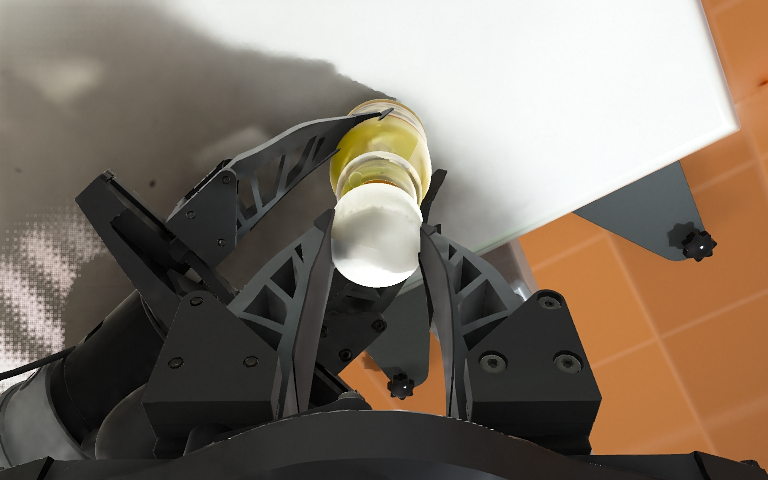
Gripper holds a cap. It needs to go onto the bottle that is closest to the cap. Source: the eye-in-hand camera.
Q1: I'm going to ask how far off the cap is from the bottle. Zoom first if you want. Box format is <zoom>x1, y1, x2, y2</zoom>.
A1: <zoom>280, 120, 440, 280</zoom>
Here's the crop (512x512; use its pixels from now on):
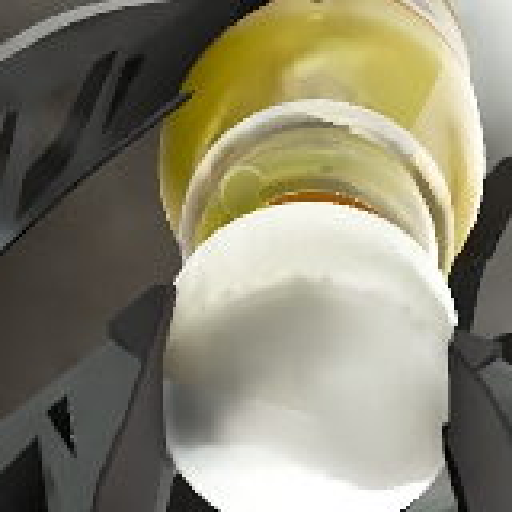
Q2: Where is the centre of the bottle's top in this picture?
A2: (309, 281)
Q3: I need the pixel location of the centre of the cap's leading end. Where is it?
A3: (310, 333)
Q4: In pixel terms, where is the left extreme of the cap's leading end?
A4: (164, 326)
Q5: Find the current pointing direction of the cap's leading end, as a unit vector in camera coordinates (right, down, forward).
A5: [0.00, -0.50, 0.86]
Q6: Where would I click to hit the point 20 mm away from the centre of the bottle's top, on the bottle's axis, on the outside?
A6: (304, 361)
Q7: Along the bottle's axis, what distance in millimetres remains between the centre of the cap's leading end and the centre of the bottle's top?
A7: 6.9 mm
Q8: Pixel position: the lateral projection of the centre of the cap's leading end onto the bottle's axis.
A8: (307, 307)
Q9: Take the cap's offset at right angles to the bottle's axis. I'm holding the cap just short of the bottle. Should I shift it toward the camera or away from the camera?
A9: I should shift it toward the camera.
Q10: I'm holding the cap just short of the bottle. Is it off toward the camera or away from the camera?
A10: It's off away from the camera.
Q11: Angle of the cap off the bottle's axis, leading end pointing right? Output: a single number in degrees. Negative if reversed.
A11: -1
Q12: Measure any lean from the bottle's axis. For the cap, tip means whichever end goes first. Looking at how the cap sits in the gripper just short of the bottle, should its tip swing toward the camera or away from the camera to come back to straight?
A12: Its tip should swing 3° away from the camera.
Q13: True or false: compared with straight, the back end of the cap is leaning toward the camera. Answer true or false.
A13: false
